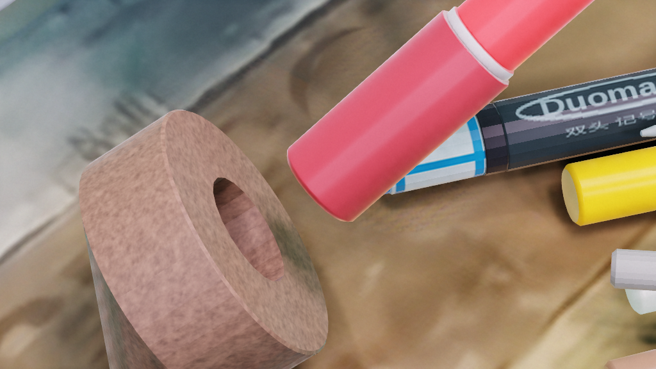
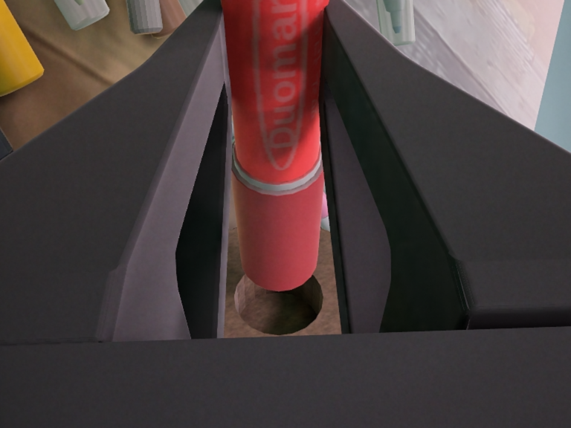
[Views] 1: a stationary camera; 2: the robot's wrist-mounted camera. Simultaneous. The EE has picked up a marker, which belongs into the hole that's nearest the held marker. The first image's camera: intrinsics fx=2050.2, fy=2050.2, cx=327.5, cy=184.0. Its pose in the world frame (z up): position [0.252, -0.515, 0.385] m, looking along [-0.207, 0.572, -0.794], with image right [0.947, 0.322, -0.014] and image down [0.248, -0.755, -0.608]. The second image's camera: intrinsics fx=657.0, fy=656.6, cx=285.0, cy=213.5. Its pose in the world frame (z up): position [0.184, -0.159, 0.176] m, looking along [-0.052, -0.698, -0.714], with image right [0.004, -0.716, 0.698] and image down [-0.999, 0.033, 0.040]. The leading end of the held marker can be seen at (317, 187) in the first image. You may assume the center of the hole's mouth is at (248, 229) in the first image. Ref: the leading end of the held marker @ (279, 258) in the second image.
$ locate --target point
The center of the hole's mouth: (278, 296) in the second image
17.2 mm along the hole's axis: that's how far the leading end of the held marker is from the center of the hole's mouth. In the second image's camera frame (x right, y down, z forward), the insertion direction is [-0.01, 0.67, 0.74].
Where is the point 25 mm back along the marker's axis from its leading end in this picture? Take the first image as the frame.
(407, 107)
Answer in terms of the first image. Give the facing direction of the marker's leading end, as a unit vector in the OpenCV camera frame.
[-0.73, 0.64, 0.26]
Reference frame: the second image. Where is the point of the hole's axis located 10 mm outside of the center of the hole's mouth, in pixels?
(278, 275)
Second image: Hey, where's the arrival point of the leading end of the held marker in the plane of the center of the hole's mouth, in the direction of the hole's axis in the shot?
(278, 296)
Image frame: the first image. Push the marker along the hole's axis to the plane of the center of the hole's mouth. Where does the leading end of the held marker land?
(249, 229)
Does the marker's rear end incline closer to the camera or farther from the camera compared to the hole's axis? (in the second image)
Closer
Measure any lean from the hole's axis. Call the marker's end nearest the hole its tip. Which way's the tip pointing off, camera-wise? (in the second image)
Away from the camera.
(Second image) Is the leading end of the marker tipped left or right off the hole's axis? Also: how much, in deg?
1° right
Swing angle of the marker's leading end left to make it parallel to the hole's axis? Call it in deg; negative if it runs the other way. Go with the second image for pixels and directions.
+1
